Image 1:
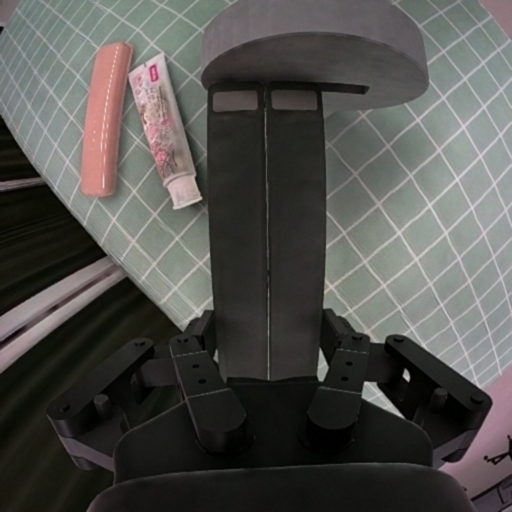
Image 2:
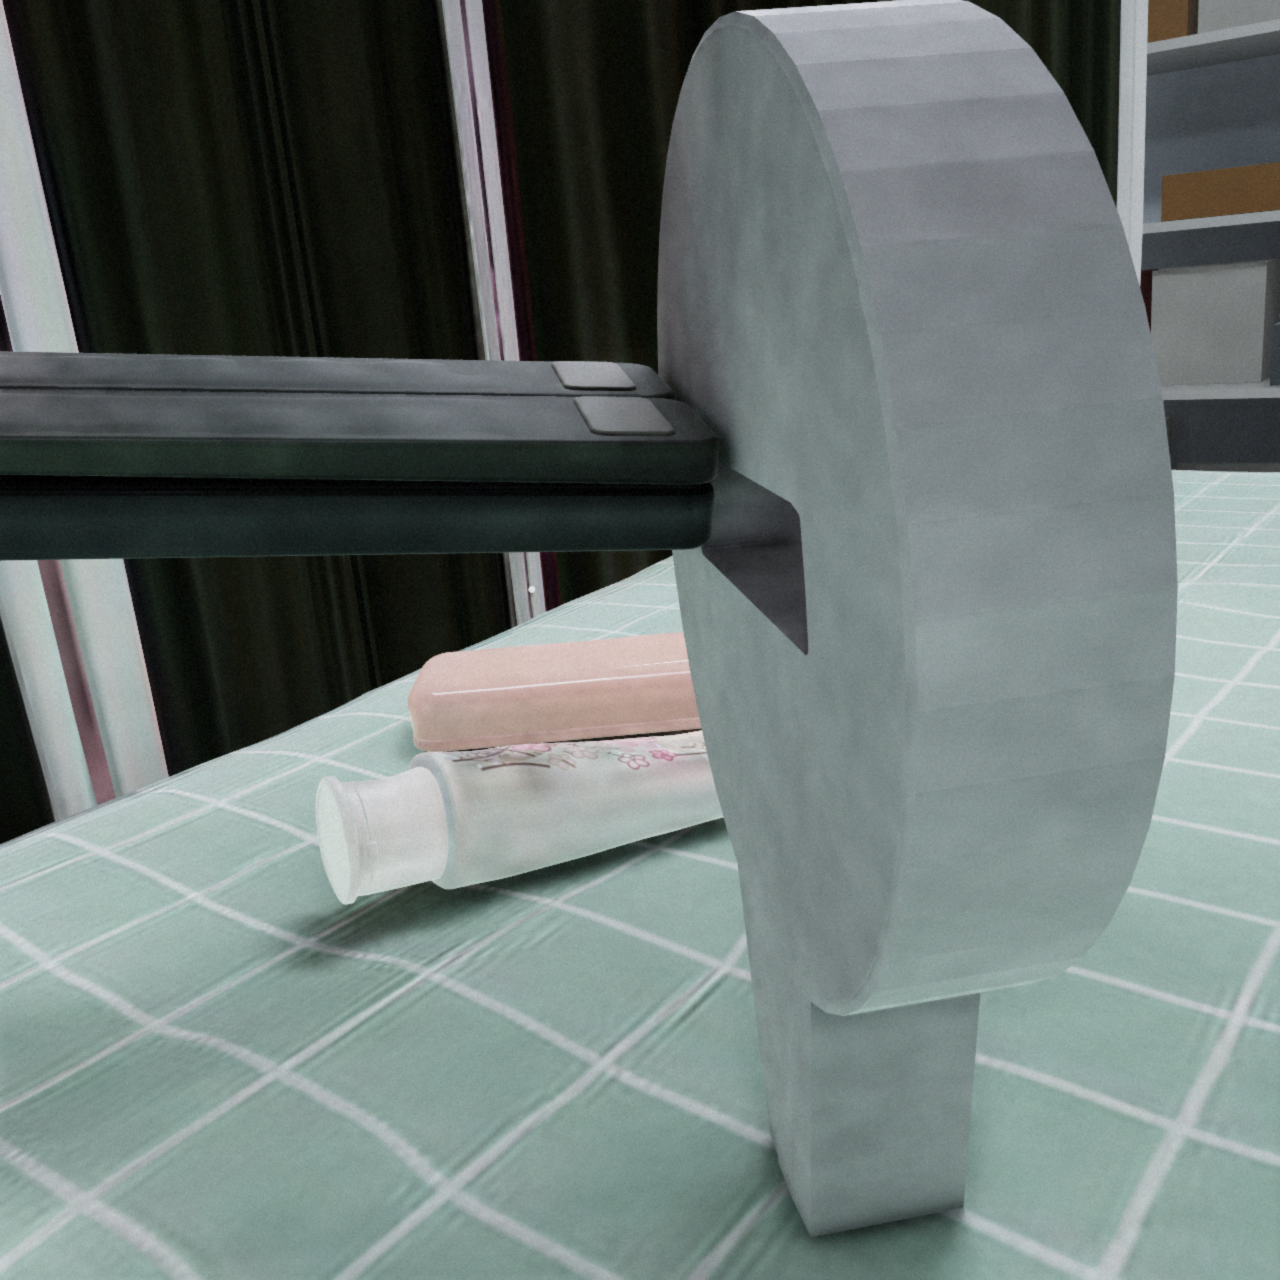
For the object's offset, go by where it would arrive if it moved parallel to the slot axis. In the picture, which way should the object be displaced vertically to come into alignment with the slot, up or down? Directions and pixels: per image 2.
Down
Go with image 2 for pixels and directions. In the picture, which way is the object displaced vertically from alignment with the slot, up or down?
Up
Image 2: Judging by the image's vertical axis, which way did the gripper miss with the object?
Up
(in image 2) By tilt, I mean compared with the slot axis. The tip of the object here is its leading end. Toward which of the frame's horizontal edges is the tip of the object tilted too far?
Toward the bottom edge
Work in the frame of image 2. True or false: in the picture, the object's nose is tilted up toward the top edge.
False
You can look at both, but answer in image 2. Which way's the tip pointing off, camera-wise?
Away from the camera.
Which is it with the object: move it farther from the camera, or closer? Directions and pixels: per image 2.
Move it closer to the camera, 26.5 mm.
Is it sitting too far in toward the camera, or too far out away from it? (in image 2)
Too far out away from it
